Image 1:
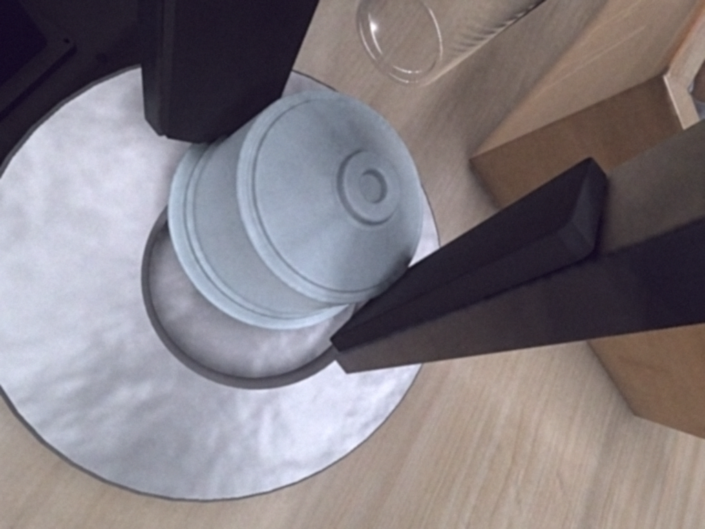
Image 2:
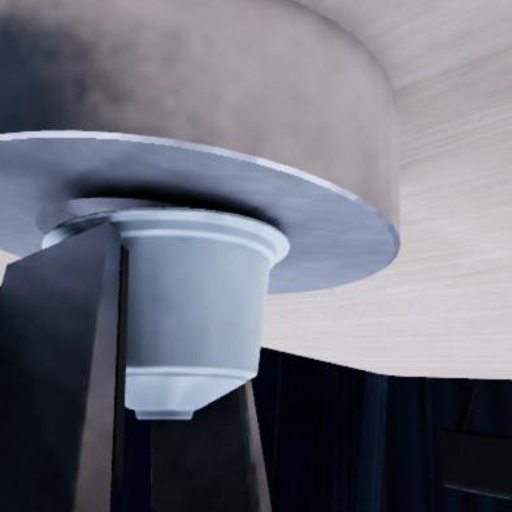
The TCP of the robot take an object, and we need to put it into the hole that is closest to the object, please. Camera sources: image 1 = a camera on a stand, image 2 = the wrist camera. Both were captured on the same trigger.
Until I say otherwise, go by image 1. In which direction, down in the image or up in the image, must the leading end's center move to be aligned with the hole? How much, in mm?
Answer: down, 13.6 mm

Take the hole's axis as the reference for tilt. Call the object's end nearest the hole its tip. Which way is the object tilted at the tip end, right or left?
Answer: Left

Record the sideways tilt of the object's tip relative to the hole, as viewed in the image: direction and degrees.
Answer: Left, 7°

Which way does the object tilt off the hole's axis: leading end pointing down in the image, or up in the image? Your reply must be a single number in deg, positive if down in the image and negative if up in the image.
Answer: +1

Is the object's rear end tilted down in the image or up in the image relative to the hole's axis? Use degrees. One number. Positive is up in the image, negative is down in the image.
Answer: +1
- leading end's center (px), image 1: (291, 222)
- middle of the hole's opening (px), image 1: (276, 274)
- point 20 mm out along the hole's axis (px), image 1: (295, 275)
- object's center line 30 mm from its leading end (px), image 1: (353, 195)
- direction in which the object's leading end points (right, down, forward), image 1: [-0.53, 0.04, 0.85]
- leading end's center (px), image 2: (166, 245)
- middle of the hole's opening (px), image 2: (155, 242)
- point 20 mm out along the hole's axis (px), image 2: (143, 323)
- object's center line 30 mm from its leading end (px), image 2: (164, 385)
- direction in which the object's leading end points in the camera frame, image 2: [0.00, -0.93, 0.37]
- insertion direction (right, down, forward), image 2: [0.13, -0.92, 0.36]
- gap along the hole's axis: 4.1 mm
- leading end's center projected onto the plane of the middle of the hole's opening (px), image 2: (168, 227)
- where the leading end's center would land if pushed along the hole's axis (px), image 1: (287, 224)

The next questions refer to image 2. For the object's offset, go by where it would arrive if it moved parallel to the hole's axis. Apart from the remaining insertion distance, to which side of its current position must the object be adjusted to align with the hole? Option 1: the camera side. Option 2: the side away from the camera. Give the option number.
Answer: 2

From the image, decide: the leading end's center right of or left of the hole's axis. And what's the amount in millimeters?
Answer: right, 2.7 mm

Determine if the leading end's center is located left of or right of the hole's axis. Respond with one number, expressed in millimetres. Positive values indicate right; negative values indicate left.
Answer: +2.7
